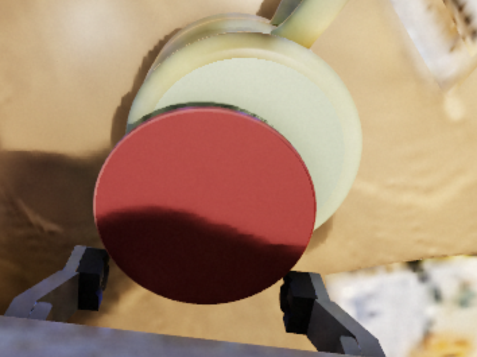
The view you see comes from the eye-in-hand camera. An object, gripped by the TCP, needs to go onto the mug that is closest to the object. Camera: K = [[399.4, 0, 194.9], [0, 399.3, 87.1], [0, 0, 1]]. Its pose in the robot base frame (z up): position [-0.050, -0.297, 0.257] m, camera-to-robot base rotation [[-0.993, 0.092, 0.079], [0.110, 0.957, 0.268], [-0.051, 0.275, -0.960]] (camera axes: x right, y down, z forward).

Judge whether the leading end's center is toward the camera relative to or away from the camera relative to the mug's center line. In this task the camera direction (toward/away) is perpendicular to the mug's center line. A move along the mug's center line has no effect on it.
away

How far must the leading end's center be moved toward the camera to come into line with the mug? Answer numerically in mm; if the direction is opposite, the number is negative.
20.1

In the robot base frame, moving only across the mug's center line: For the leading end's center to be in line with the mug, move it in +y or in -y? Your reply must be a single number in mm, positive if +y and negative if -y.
-19.1

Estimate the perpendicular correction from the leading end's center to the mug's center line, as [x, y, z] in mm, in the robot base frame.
[-17.5, -19.1, 0.0]

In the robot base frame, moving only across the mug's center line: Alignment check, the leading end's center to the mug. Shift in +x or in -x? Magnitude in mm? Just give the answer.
-x, 17.5 mm

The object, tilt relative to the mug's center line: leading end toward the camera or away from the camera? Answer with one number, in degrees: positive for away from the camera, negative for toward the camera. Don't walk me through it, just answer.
0

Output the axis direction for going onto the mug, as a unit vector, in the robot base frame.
[0.00, 0.00, -1.00]

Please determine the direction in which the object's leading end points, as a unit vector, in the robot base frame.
[0.02, 0.00, -1.00]

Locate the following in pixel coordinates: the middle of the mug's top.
(242, 155)

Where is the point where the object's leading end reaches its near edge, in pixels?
(199, 105)

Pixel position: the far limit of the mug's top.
(243, 252)

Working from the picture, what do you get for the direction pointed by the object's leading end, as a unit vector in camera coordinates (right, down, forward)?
[0.03, -0.27, 0.96]

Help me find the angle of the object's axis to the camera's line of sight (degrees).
33°

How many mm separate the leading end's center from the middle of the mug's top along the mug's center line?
7.2 mm

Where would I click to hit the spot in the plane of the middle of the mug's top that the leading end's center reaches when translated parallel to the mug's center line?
(204, 199)
